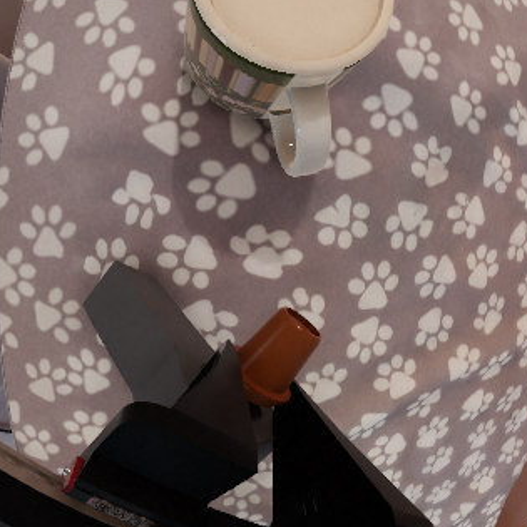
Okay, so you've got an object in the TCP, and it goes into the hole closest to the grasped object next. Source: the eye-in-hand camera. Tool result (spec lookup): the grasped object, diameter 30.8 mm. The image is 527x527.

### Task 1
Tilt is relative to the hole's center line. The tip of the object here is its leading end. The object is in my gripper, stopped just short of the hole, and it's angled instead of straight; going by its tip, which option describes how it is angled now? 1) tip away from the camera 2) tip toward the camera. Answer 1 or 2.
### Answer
1

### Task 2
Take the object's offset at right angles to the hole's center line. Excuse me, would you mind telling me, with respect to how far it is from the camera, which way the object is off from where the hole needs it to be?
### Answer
Too near the camera

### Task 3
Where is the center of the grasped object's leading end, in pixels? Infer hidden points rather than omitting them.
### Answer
(249, 383)

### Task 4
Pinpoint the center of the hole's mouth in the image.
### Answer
(231, 391)

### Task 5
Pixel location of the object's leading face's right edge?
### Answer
(275, 406)

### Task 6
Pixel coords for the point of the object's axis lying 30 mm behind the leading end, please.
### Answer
(299, 327)

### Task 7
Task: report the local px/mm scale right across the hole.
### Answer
2.5

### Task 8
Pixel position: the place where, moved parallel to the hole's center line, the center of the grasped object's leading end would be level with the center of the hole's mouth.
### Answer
(235, 398)

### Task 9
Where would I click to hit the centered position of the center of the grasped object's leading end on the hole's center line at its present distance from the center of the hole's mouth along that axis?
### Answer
(245, 376)

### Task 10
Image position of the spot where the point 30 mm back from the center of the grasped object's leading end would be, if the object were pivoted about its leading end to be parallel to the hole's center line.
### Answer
(301, 327)
